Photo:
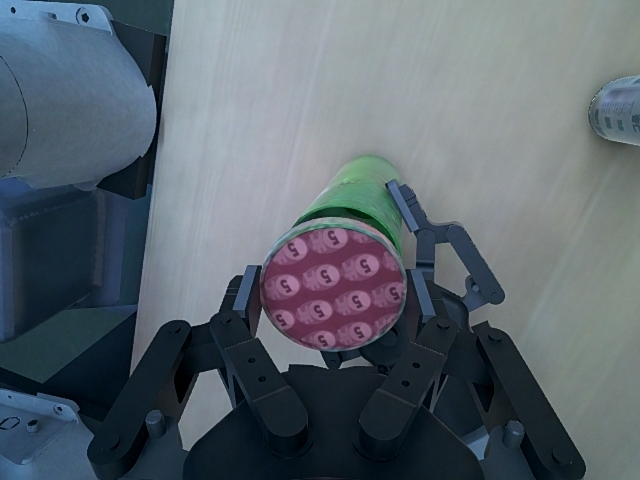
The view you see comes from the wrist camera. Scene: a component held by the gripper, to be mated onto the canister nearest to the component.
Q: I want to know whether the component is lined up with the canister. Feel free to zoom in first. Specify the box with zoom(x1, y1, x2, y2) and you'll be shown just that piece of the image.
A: zoom(200, 130, 460, 390)
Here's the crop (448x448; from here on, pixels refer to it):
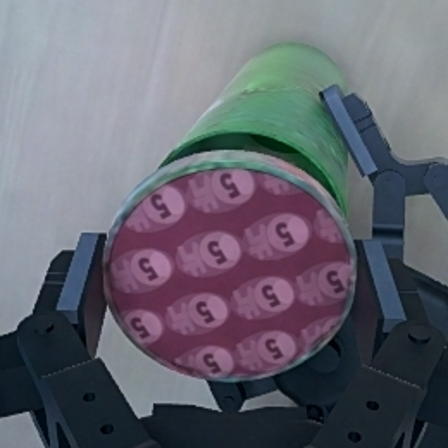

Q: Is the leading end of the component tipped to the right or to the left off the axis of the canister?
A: left

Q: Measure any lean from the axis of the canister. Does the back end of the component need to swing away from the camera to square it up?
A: No

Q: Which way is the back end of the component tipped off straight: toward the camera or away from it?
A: The back end is tipped away from the camera.

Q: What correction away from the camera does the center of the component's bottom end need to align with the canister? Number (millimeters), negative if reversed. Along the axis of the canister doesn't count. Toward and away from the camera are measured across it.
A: -0.8
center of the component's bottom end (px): x=228, y=265
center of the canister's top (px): x=241, y=230
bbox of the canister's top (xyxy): [140, 128, 348, 324]
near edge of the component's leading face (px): x=273, y=156
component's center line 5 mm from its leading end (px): x=229, y=274
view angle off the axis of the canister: 23°
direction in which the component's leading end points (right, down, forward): [0.02, -0.41, 0.91]
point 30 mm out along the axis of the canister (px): x=225, y=269
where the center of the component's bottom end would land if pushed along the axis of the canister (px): x=241, y=233
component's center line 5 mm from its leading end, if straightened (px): x=226, y=272
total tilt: 11°
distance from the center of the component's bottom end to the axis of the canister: 0.9 mm
